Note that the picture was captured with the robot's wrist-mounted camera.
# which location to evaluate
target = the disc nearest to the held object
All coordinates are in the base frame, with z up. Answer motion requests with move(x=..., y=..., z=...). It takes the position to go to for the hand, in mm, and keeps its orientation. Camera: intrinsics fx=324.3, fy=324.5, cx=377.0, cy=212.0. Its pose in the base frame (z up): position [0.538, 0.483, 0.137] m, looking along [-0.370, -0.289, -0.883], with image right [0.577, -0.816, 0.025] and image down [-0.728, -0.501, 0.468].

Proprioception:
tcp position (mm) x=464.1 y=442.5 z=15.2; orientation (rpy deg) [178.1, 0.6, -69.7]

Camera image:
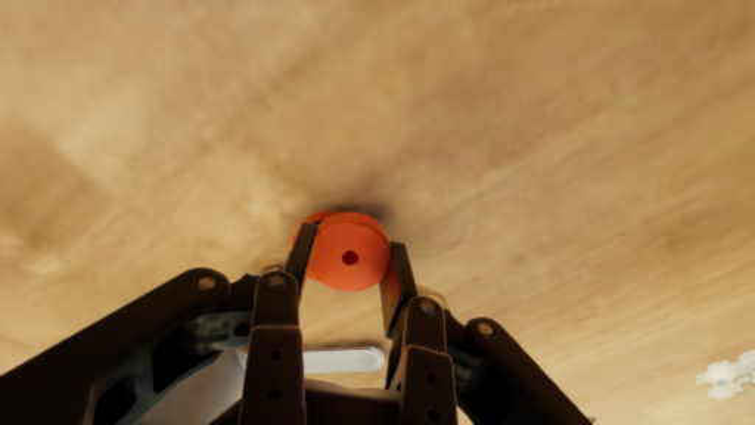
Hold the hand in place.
move(x=464.1, y=442.5, z=15.2)
